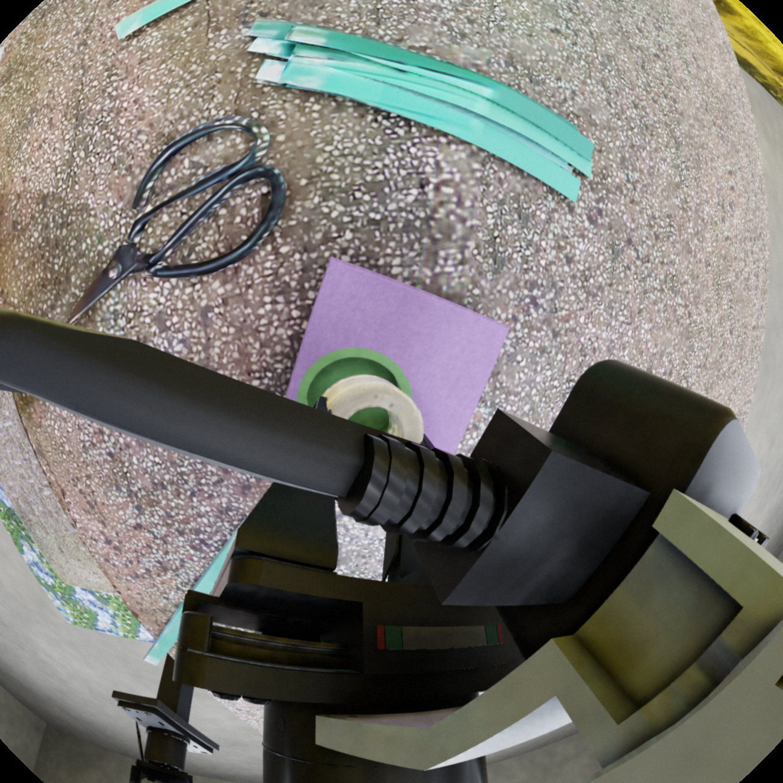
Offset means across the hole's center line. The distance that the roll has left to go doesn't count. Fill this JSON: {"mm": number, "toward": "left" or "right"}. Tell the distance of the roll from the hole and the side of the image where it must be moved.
{"mm": 1.0, "toward": "left"}
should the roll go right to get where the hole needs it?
no
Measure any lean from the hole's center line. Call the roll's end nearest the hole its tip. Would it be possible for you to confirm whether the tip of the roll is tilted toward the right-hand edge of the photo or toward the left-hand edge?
It is tilted toward the left-hand edge.
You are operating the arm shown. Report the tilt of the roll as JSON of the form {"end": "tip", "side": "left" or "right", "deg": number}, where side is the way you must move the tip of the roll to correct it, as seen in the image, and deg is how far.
{"end": "tip", "side": "right", "deg": 8.0}
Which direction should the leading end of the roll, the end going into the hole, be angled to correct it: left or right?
right
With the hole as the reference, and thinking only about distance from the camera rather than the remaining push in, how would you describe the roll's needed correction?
Closer to the camera
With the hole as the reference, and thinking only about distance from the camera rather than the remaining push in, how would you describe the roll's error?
Further from the camera than the target
